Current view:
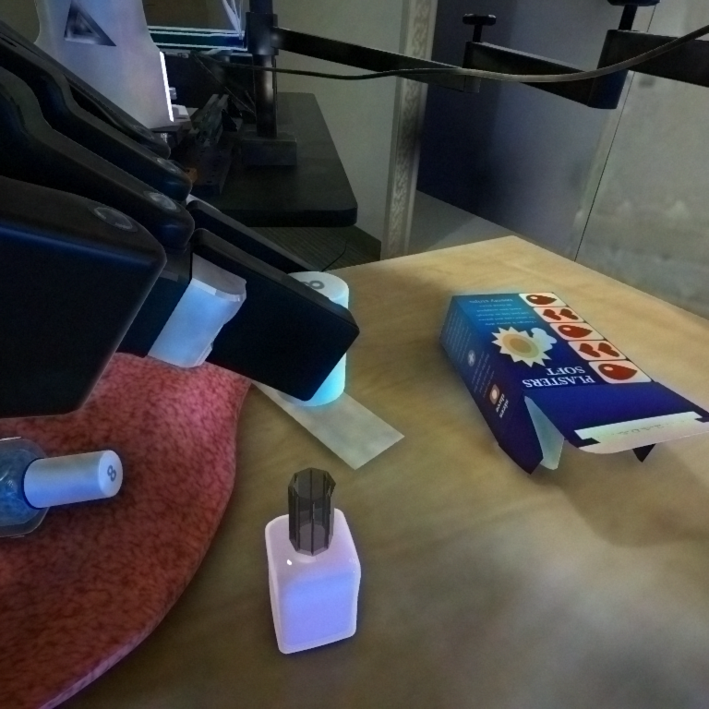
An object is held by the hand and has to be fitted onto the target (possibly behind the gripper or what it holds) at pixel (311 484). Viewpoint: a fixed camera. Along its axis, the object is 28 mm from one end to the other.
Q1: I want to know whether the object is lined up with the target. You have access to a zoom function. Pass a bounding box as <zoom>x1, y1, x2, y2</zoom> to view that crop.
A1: <zoom>110, 260, 470, 620</zoom>
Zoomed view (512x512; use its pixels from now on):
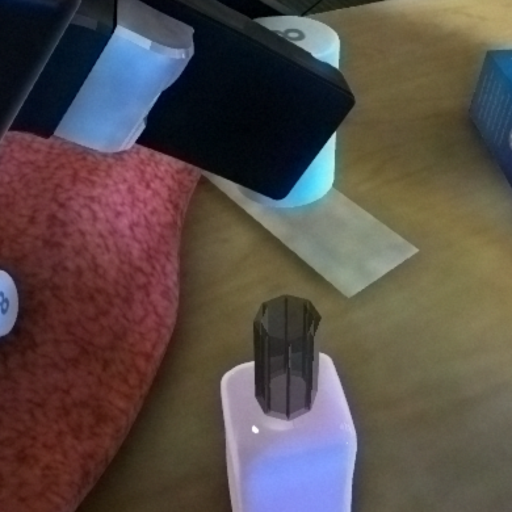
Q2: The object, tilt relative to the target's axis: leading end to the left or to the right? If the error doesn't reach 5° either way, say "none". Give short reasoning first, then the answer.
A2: Leading end at (283, 176)
20 mm back along its center line: (284, 77)
If it were straight, that would be at (283, 78)
The difference has a component of 1.1 px to the right
At about 6.16 px/mm, that's 1.1 / 6.16 = 0.2 mm
Its tail end leans asin(0.2 / 20) = 1° that way, so its leading end points to the left
=> none
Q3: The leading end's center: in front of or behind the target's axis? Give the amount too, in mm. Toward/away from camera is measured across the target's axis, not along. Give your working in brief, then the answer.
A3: Leading end at (283, 176), target at (287, 319)
Gap along the axis ≈ 33.3 mm
Pushed straight on, it lands at (284, 306)
Its miss has a component of 12.3 px away from the viewer
Scale that way ≈ 3.77 px/mm
Offset = 12.3 / 3.77 = 3.3 mm
=> 3.3 mm behind
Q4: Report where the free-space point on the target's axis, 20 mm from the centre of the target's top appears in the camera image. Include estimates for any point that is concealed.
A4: (287, 244)
